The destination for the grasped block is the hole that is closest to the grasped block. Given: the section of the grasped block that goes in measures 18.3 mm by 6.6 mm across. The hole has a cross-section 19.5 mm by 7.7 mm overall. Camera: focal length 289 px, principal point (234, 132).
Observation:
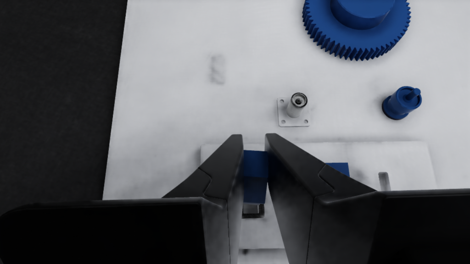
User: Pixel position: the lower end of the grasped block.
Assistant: (252, 183)

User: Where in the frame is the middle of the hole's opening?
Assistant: (250, 192)

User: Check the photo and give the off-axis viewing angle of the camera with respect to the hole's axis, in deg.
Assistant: 7°

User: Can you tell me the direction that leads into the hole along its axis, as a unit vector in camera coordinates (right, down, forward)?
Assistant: [0.01, 0.31, 0.95]

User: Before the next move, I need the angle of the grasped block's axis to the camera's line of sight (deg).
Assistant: 15°

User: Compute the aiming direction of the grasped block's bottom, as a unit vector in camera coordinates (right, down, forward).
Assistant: [0.02, 0.43, 0.90]

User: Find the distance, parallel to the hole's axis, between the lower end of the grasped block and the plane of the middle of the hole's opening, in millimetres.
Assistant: Hard to tell from nearly end-on: about 11 to 27 mm. A side view would help.

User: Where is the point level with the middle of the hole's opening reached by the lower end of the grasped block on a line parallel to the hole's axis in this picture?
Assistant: (250, 188)

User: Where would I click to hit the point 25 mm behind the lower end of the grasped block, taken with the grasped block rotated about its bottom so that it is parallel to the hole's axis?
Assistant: (256, 173)

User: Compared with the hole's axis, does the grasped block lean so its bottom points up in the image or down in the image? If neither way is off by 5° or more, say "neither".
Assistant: down

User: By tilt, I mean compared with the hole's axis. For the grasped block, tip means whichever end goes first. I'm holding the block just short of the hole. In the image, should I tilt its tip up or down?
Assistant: Up

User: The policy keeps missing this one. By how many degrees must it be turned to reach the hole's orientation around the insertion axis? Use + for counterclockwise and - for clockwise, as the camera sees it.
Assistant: 5°

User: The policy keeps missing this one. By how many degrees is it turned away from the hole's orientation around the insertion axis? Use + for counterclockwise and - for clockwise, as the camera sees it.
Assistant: -5°

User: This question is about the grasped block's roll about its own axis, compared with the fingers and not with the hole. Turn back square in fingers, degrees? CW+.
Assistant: -6°

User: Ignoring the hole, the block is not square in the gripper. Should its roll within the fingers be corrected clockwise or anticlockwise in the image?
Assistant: Anticlockwise

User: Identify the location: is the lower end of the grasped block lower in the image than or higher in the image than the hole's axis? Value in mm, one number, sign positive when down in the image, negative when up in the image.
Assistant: -2.1
